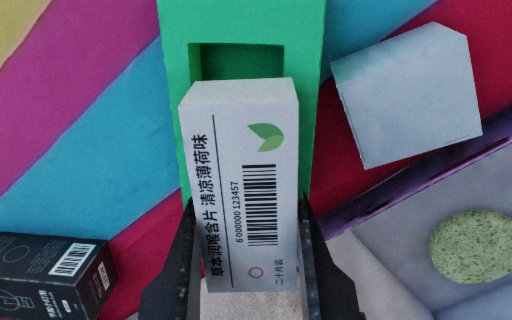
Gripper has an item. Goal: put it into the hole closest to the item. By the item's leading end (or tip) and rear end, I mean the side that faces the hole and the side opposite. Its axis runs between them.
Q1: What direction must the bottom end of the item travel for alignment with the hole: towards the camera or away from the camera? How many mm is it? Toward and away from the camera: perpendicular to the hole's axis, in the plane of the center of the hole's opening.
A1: towards, 7 mm
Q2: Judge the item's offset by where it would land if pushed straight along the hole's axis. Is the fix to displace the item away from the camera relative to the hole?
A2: No
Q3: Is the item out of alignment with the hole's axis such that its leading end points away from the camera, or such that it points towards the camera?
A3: away
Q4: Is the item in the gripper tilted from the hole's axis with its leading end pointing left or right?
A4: left
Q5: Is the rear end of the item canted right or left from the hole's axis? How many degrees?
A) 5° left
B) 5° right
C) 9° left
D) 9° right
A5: B
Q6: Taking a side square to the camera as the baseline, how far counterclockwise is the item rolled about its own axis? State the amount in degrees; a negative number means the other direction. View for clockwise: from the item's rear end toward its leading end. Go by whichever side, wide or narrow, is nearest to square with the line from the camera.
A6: 8
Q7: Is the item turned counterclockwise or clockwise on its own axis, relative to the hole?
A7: counterclockwise
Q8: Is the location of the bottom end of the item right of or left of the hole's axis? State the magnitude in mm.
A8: right, 8 mm
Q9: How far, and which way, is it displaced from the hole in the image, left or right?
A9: 8 mm right
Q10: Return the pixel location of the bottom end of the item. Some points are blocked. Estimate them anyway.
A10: (249, 172)
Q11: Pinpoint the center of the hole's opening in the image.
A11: (237, 140)
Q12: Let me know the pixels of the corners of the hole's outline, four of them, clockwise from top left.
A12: (186, 42), (284, 44), (278, 216), (202, 211)
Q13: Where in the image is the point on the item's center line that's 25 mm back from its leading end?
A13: (245, 210)
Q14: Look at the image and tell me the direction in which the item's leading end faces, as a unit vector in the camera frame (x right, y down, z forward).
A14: [0.03, -0.47, 0.88]
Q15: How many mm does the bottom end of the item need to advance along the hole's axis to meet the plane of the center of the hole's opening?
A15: 9 mm
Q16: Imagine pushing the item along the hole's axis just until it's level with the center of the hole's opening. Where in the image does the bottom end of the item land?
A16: (252, 161)
